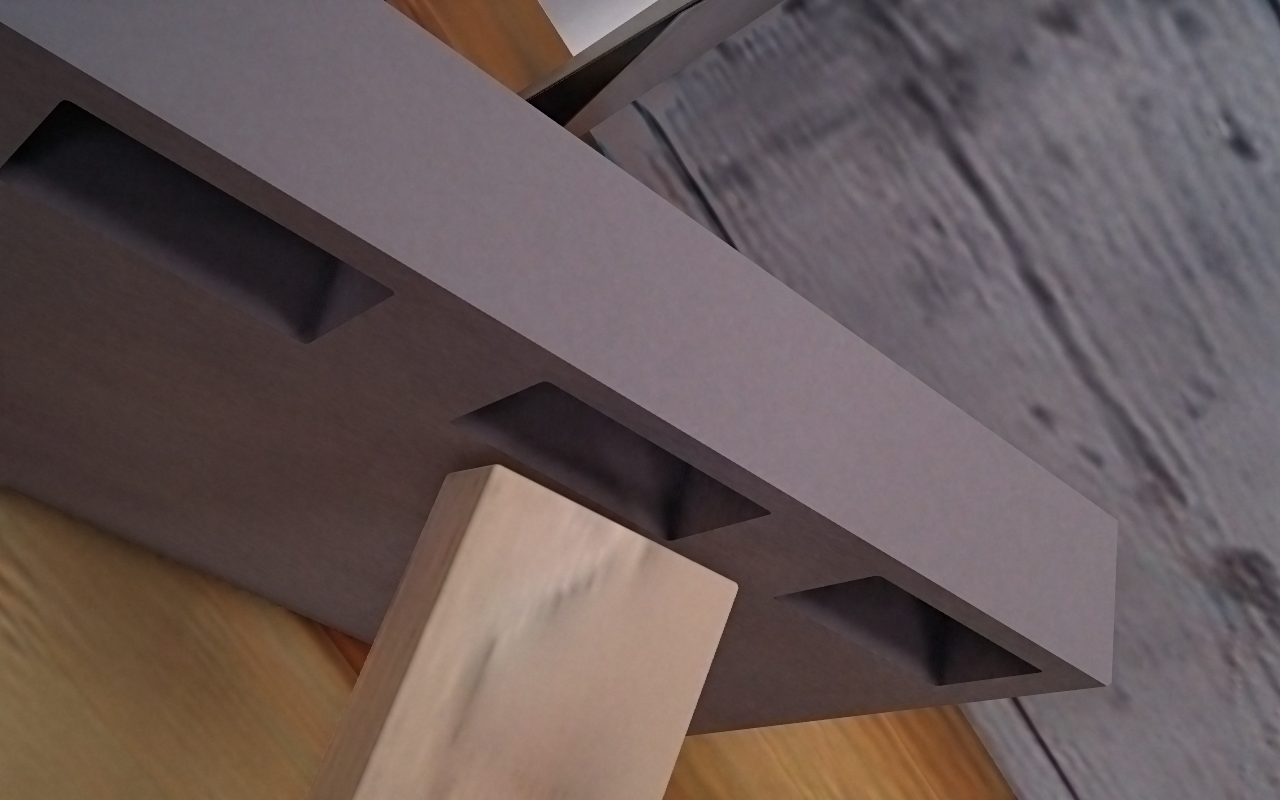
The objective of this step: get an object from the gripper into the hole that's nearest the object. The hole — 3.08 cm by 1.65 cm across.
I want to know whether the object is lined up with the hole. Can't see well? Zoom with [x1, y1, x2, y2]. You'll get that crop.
[320, 150, 970, 800]
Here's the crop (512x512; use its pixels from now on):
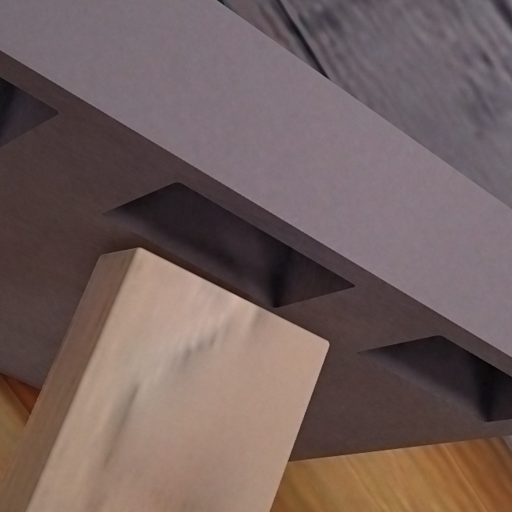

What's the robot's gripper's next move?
Tilt the object's rear end 9° right and 11° toward the camera, pivoting on its leading end. Turn it 10° clockwise, as seen from its rear end. Move the object 1.8 mm toward the camera. Then guide it straight in.

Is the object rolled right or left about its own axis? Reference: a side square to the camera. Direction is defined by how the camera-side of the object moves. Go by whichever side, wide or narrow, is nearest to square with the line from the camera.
right

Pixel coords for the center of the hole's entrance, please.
(230, 250)

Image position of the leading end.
(215, 296)

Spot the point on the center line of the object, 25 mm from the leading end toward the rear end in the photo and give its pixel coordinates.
(141, 483)

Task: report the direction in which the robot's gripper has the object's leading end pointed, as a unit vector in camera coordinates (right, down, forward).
[0.36, -0.89, 0.29]

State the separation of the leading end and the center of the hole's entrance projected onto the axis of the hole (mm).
6.0 mm

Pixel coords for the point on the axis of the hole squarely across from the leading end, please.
(221, 292)

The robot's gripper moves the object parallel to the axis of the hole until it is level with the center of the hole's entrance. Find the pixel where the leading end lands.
(224, 255)
